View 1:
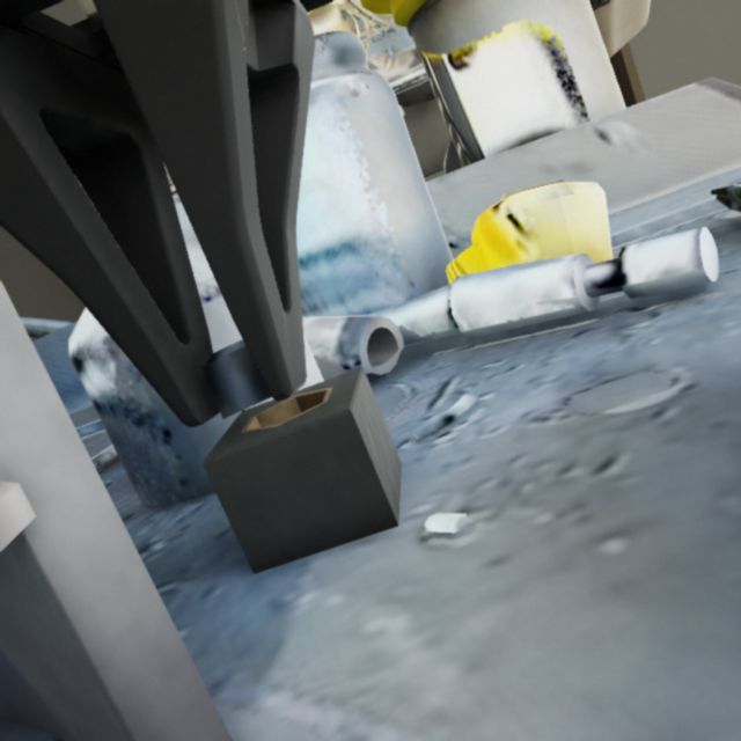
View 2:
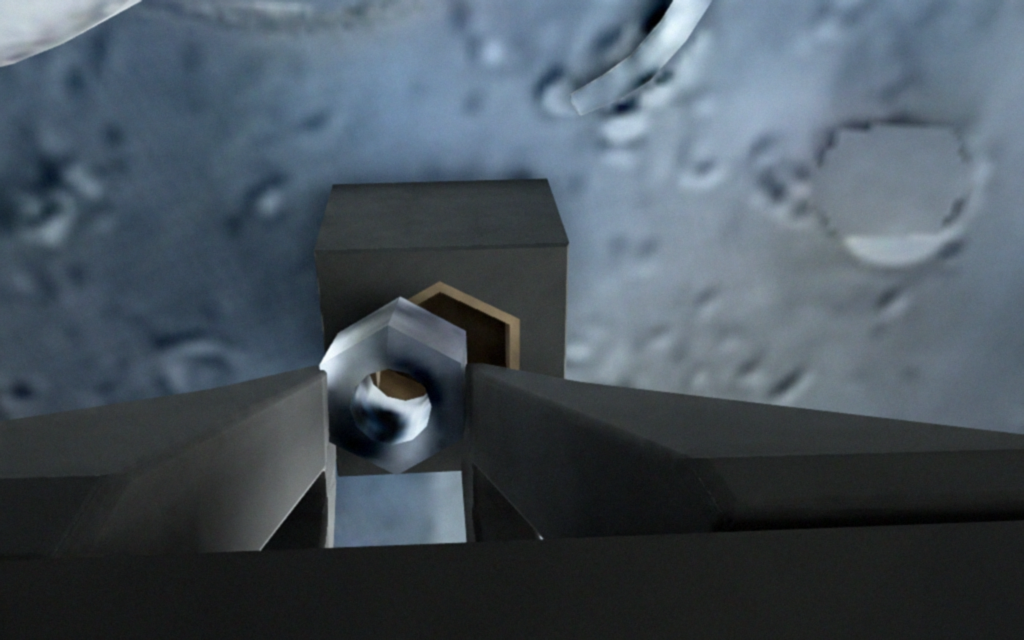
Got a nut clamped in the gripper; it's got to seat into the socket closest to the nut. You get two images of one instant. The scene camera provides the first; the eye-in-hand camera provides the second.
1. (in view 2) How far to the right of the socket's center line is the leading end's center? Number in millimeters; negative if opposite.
-4.6
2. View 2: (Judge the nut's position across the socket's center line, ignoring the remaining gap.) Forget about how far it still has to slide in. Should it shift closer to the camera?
No
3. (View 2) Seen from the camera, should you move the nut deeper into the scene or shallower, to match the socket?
Deeper
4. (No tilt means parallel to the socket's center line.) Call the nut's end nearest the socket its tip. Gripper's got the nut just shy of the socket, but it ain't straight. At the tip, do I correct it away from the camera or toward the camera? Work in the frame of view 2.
Toward
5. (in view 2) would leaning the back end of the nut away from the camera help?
yes
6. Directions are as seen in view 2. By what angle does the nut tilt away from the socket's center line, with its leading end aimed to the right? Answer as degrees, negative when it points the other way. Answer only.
5
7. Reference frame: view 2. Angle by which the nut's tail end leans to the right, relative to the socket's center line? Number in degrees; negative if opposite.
-5
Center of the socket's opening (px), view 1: [287, 409]
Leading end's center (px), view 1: [261, 401]
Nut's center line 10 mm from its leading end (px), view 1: [240, 356]
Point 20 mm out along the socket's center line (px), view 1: [247, 316]
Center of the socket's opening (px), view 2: [442, 361]
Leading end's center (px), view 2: [403, 366]
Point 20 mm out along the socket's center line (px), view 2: [445, 457]
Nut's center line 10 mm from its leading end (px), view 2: [393, 398]
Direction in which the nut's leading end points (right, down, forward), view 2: [0.00, -0.29, 0.96]
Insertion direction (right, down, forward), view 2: [-0.08, -0.45, 0.89]
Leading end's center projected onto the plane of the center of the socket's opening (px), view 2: [404, 354]
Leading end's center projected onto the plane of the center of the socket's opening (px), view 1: [268, 415]
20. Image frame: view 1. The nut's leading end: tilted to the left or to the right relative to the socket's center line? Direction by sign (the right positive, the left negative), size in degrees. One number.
1
